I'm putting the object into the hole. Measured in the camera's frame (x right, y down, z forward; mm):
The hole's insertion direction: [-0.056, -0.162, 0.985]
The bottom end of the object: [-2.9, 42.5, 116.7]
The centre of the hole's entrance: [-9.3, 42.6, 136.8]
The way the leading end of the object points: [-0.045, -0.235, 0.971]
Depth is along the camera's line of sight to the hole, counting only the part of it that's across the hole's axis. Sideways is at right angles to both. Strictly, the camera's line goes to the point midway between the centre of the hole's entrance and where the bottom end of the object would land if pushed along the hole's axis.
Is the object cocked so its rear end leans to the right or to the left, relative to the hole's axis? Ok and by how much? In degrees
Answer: left, 1°

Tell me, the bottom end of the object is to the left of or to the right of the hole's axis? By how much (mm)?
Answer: right, 5.2 mm

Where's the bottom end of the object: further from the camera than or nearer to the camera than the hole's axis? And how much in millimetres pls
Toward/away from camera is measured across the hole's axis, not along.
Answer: nearer, 3.3 mm

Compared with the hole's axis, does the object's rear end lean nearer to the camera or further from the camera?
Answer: further
